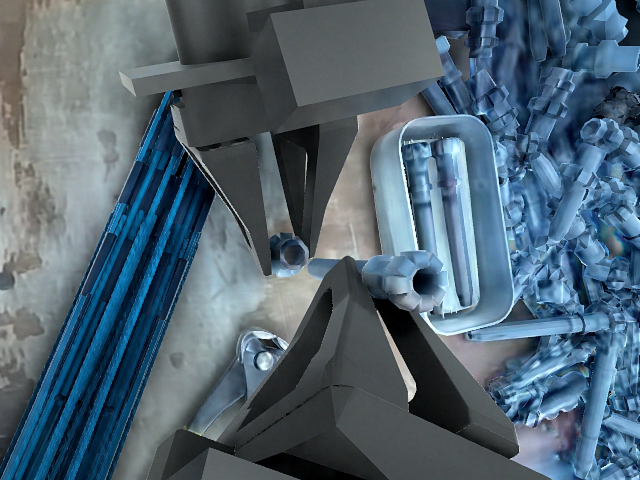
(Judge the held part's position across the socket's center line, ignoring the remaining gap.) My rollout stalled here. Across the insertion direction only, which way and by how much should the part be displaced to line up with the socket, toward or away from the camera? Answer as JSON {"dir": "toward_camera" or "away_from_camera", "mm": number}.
{"dir": "toward_camera", "mm": 9.0}
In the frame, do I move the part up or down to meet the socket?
up
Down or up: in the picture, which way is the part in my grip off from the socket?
down
